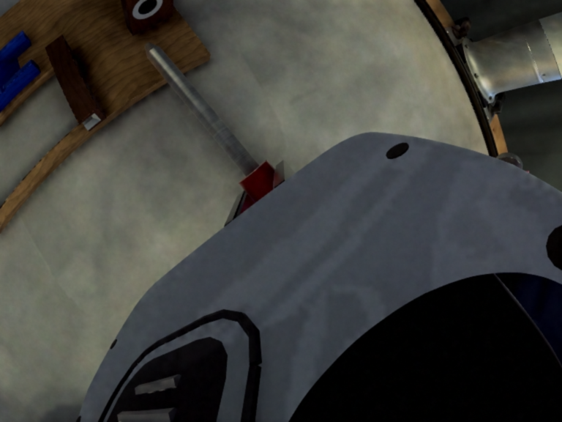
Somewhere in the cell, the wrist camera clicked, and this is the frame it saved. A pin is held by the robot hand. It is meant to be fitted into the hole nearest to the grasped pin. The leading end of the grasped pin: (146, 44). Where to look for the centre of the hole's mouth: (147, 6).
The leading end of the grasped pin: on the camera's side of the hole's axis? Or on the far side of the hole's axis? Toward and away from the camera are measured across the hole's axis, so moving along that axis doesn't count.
Camera's side
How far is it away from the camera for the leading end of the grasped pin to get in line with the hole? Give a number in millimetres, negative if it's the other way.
6.3
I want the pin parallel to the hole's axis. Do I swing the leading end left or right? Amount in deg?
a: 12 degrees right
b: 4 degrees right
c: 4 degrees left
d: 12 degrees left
b
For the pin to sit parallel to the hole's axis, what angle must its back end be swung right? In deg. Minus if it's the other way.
-4
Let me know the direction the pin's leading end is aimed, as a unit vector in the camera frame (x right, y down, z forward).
[-0.62, -0.74, -0.26]
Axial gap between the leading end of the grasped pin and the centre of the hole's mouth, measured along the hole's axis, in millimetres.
31.0 mm
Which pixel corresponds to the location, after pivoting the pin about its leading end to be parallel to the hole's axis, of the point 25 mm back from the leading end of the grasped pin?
(167, 74)
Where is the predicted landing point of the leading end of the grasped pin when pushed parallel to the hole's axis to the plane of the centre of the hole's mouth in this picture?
(126, 14)
